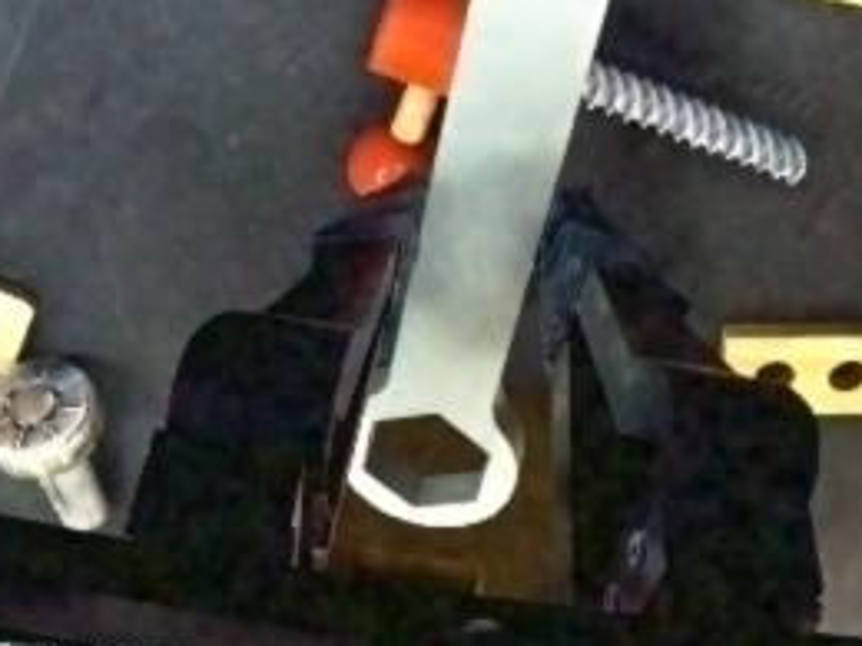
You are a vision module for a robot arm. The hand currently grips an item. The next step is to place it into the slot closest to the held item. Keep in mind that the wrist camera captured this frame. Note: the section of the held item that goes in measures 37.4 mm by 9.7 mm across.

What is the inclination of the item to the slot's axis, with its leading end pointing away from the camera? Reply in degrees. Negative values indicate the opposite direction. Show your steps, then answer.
Leading end at (415, 506)
50 mm back along its center line: (457, 328)
If it were straight, that would be at (463, 330)
The difference has a component of 0.4 px away from the camera
At about 3.4 px/mm, that's 0.4 / 3.4 = 0.1 mm
Its tail end leans asin(0.1 / 50) = 0° that way
=> 0
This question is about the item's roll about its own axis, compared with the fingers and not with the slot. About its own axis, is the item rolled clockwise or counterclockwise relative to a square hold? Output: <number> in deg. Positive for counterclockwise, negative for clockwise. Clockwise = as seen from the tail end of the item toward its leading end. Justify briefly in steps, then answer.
Across its leading end, its midline runs from (382, 497) to (448, 515)
Square in the fingers, that would run from (381, 501) to (449, 512)
So it's rolled about 8° clockwise
=> -8
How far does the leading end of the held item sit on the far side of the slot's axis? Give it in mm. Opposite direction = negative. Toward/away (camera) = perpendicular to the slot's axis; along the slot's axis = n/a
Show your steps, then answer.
Leading end at (415, 506), slot at (400, 570)
Gap along the axis ≈ 19.4 mm
Pushed straight in, it lands at (401, 561)
Its miss has a component of 8.3 px away from the camera
Scale that way ≈ 3.43 px/mm
Offset = 8.3 / 3.43 = 2.4 mm
=> 2.4
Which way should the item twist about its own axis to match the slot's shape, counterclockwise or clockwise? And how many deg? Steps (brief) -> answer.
Across its leading end, its midline runs from (382, 497) to (448, 515)
Matched to the slot, that would run from (381, 501) to (449, 511)
So it's rolled about 10° clockwise
=> Counterclockwise, 10°
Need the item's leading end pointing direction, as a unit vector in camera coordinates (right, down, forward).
[-0.21, 0.75, 0.62]
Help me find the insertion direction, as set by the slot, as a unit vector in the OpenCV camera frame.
[-0.23, 0.75, 0.62]
